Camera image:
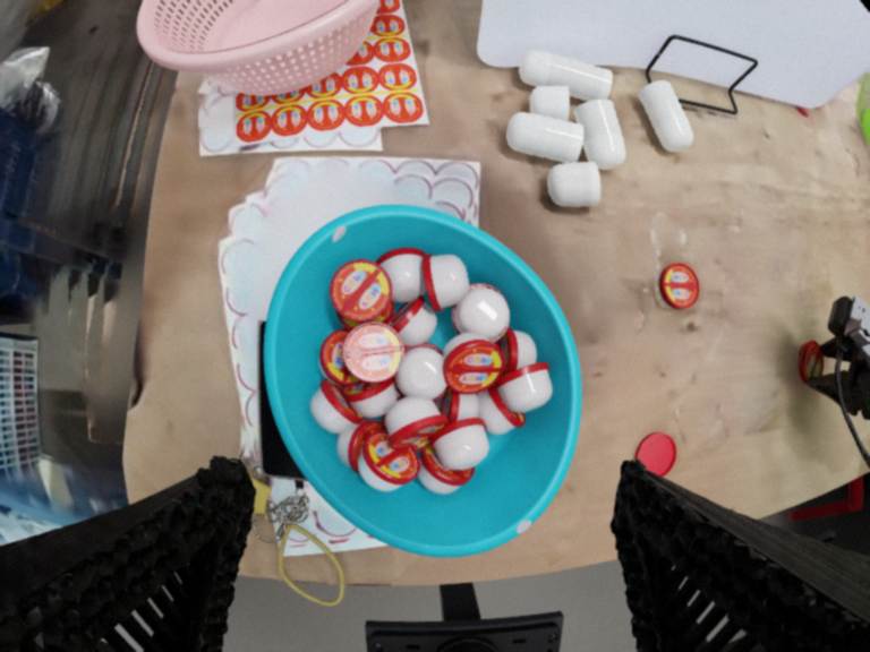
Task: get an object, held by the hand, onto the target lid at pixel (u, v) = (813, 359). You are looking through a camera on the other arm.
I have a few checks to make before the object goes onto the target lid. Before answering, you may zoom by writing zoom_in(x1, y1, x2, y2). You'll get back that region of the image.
zoom_in(740, 310, 860, 430)
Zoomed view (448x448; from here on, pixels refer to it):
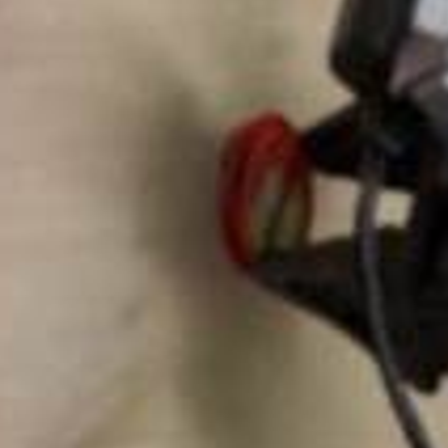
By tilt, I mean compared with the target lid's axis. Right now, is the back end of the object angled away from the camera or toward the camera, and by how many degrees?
Away from the camera, 7 degrees
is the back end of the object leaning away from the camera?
yes
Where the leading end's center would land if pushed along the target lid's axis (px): (259, 207)
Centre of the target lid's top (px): (273, 185)
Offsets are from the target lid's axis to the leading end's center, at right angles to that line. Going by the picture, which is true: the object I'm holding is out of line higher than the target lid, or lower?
lower
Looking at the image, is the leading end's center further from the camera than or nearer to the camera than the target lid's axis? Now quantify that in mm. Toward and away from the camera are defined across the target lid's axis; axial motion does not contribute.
Hard to tell from this view: somewhere between 17.0 mm nearer and 6.0 mm nearer. A closer look or another angle would help.
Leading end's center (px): (273, 206)
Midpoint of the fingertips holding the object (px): (276, 211)
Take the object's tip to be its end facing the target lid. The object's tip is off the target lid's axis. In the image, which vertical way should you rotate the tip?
Down
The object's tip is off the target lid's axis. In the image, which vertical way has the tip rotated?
Up
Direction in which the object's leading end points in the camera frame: [-0.14, 0.02, 0.99]
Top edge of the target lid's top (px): (271, 112)
